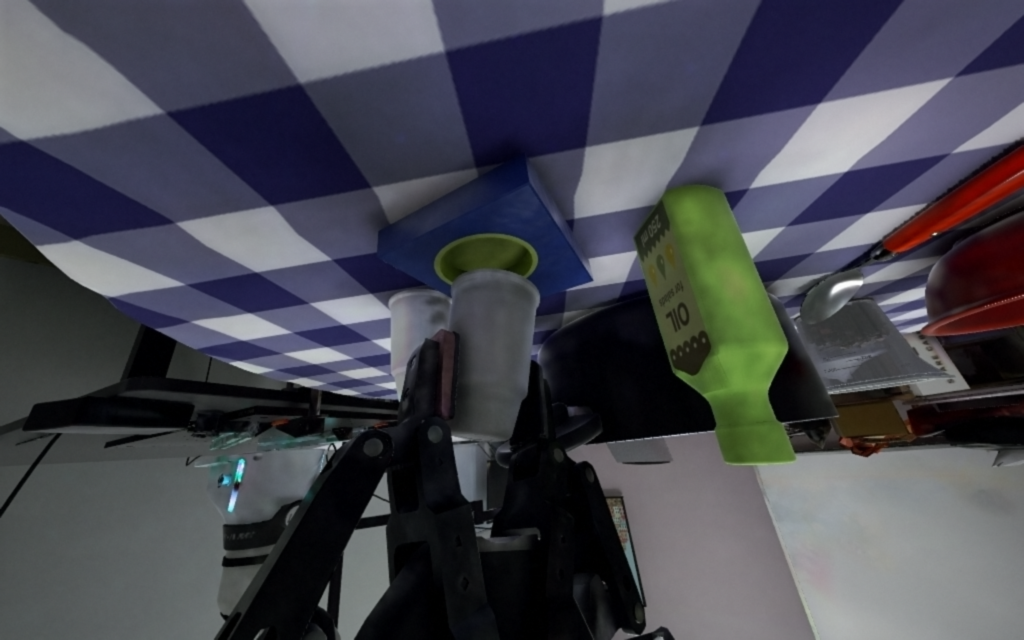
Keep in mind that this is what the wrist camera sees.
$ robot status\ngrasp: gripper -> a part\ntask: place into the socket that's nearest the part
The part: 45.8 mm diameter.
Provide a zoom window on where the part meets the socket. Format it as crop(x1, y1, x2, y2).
crop(320, 180, 650, 510)
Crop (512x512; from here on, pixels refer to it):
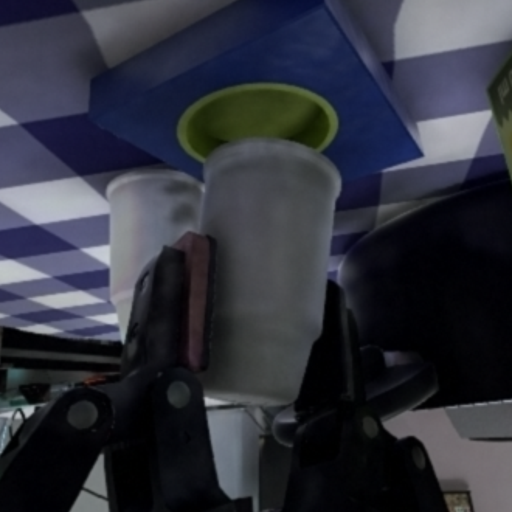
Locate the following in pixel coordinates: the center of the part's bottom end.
(272, 178)
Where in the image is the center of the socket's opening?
(259, 133)
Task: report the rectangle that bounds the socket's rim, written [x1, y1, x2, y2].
[185, 89, 329, 168]
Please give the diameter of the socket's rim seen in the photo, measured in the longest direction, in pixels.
144
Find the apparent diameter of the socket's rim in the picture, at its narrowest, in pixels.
79
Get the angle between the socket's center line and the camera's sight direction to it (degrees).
58
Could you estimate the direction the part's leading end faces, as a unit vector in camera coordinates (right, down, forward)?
[0.09, -0.88, 0.46]
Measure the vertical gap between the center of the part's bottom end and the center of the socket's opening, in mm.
14
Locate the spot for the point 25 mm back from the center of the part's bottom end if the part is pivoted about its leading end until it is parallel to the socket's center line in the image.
(279, 249)
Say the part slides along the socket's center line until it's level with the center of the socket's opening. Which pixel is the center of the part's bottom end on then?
(269, 141)
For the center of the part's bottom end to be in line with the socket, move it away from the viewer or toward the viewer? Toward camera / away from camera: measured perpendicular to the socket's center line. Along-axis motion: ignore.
Toward
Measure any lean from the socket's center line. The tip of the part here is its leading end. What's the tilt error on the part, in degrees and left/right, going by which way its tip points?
11° right
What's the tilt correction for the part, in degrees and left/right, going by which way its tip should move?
11° left
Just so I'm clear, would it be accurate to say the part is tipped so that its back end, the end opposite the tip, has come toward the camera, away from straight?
Yes
